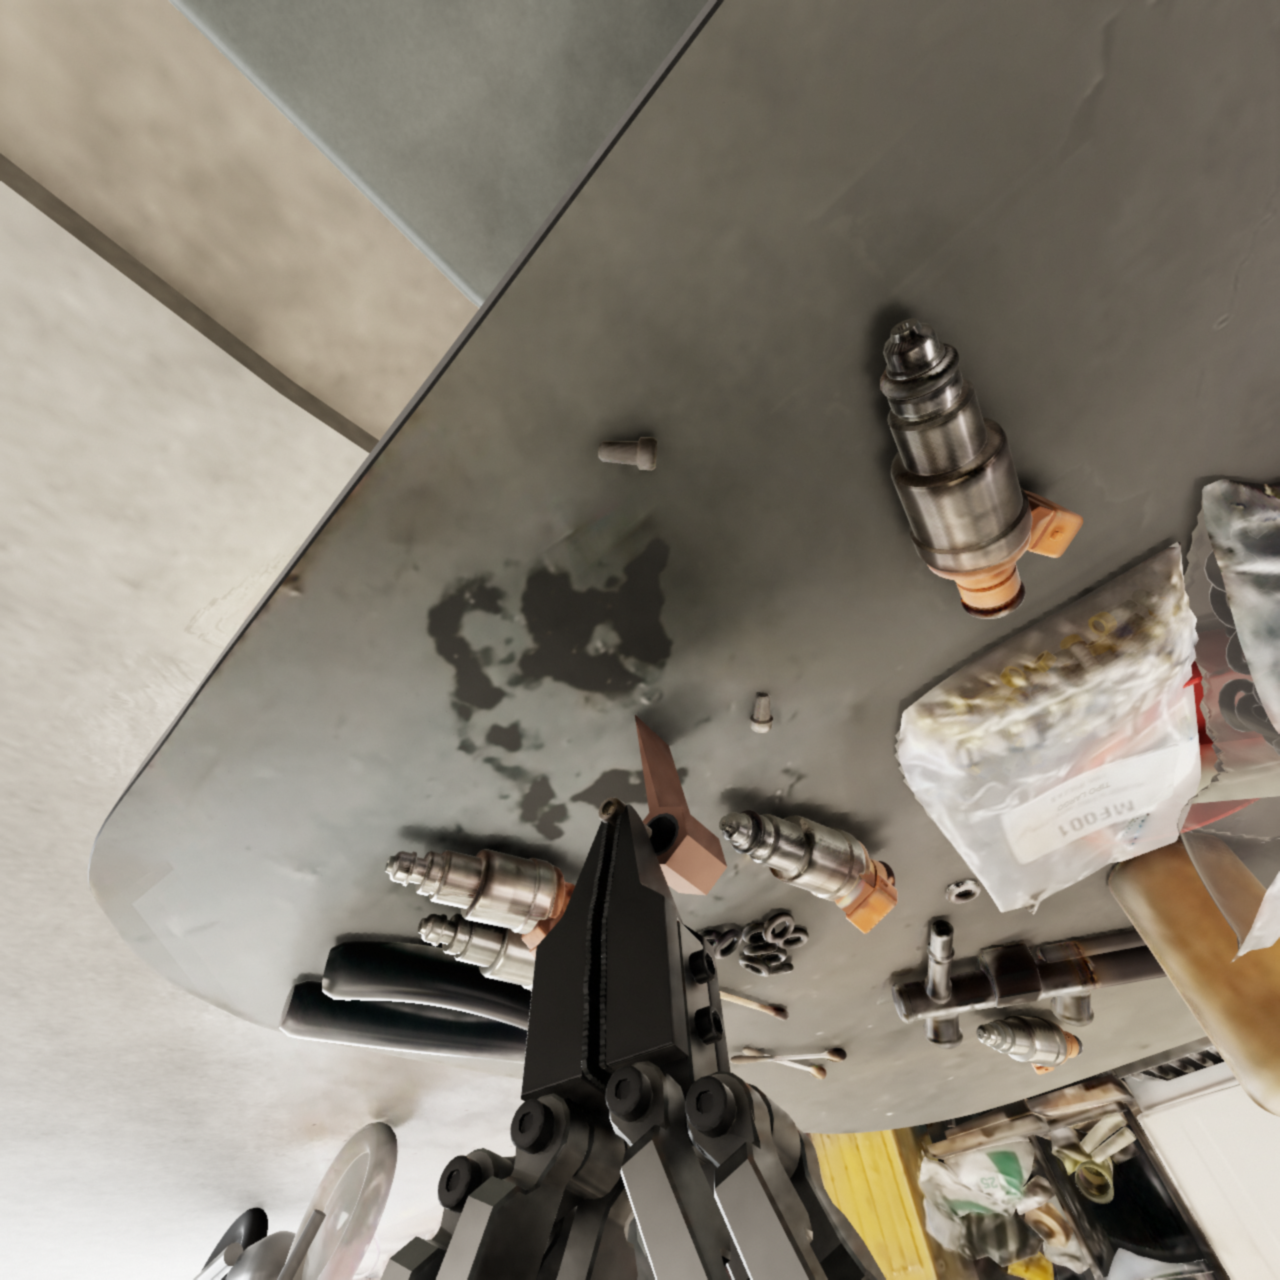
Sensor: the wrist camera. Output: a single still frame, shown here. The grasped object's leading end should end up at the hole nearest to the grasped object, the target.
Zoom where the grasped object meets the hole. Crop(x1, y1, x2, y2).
crop(580, 760, 710, 890)
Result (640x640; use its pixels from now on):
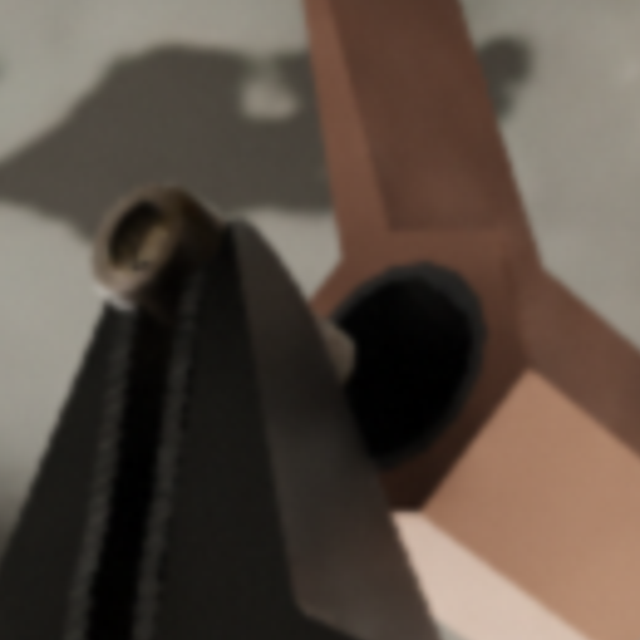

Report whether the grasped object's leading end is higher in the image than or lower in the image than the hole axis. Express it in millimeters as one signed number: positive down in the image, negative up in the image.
+1.9

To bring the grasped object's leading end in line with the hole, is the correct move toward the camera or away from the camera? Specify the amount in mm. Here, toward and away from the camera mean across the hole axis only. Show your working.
Leading end at (332, 371), hole at (389, 366)
Gap along the axis ≈ 2.5 mm
Pushed straight in, it lands at (360, 392)
Its miss has a component of 8.7 px away from the camera
Scale that way ≈ 14.74 px/mm
Offset = 8.7 / 14.74 = 0.6 mm
Answer: Toward, 0.6 mm
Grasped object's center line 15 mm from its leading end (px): (136, 236)
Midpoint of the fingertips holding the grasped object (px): (212, 216)
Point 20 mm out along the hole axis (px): (149, 178)
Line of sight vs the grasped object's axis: 47°
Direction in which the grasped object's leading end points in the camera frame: [0.62, 0.58, 0.53]
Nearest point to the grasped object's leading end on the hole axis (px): (362, 344)
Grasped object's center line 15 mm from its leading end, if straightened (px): (150, 232)
